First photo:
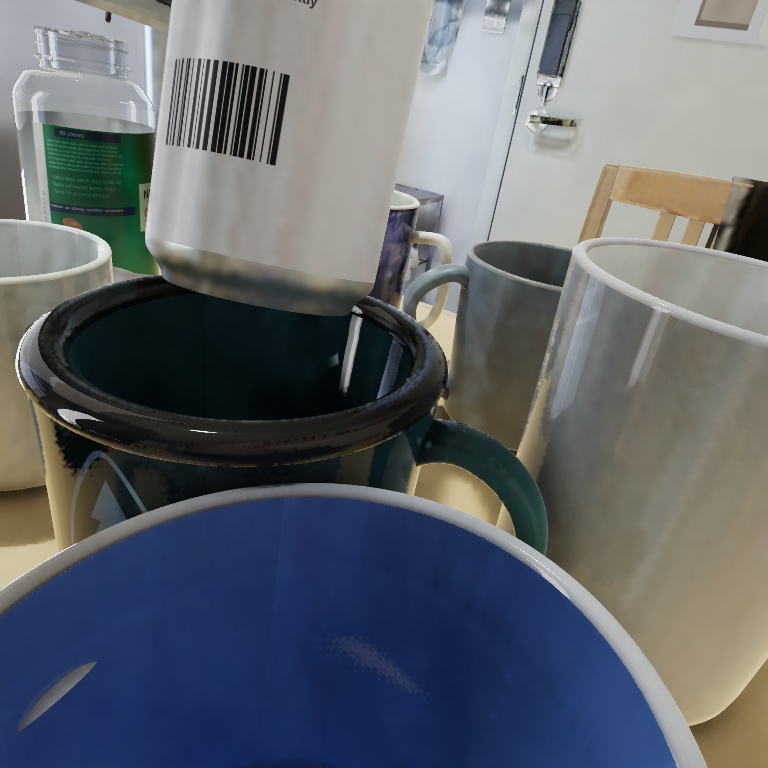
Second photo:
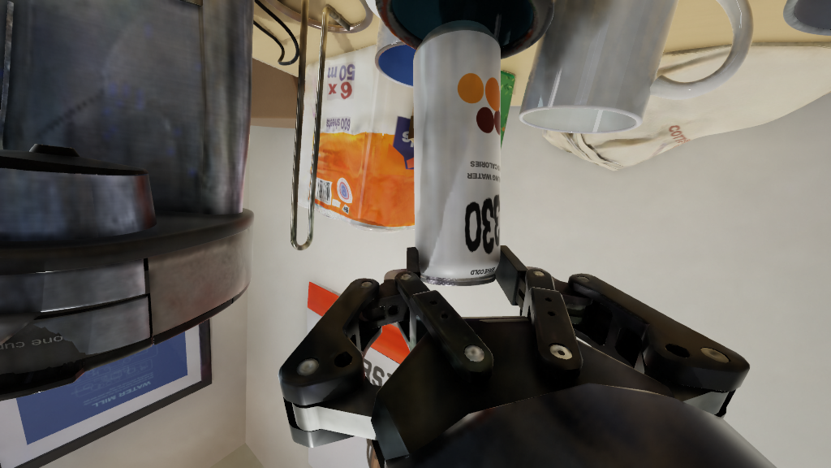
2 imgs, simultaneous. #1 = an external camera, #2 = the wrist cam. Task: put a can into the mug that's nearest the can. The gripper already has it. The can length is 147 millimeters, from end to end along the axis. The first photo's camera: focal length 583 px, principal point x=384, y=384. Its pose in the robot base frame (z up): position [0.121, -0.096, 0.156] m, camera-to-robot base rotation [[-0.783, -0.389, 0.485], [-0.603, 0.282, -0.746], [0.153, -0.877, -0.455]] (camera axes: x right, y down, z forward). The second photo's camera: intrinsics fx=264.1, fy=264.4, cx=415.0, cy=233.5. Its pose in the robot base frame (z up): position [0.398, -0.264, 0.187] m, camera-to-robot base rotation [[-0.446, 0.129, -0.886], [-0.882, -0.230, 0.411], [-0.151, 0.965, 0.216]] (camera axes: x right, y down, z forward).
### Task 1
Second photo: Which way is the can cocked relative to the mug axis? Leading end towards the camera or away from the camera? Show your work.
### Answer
If it were straight, the can would be seen about 67° from end-on
It's seen about 56° from end-on
Its rear end leans 67 - 56 = 11° towards the camera, so its leading end points away from the camera
Answer: Away
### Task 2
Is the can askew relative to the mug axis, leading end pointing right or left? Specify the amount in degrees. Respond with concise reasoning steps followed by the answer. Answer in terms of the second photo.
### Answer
Leading end at x=455, y=47
50 mm back along its center line: x=457, y=127
If it were straight, that would be at x=442, y=130
The difference has a component of 14.1 px right
At about 1.52 px/mm, that's 14.1 / 1.52 = 9.3 mm
Its rear end leans asin(9.3 / 50) = 11° that way, so its leading end points left
Answer: 11° left
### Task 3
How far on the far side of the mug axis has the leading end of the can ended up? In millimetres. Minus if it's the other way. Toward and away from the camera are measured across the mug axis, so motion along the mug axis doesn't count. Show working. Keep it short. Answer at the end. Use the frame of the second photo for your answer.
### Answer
The second photo: leading end at x=455, y=47, mug at x=458, y=24
The first photo: leading end at x=259, y=295, mug at x=250, y=330
Let g be the gap along the axis, d the offset away from the second photo's camera, and s the offset to the right in the second photo
s ≈ 0.6 mm
In the second photo it looks 11.5 mm out along the axis: 0.9 g + 0.45 d = 11.5
In the first photo it looks 8.8 mm out along the axis: 0.92 g - 0.38 d + 0.13 s = 8.8
Solving: g = 11.0 mm, d = 3.6 mm
Answer: 3.6
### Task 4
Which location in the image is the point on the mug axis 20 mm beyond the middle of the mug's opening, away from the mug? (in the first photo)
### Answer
x=254, y=254
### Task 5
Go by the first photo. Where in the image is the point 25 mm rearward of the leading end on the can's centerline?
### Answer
x=277, y=190
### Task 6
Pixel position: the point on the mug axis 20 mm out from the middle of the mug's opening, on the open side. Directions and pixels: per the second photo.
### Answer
x=452, y=60
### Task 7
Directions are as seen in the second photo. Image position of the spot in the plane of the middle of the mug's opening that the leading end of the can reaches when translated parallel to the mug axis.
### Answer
x=458, y=28
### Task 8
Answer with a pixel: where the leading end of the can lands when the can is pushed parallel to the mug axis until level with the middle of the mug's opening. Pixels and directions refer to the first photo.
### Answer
x=257, y=336
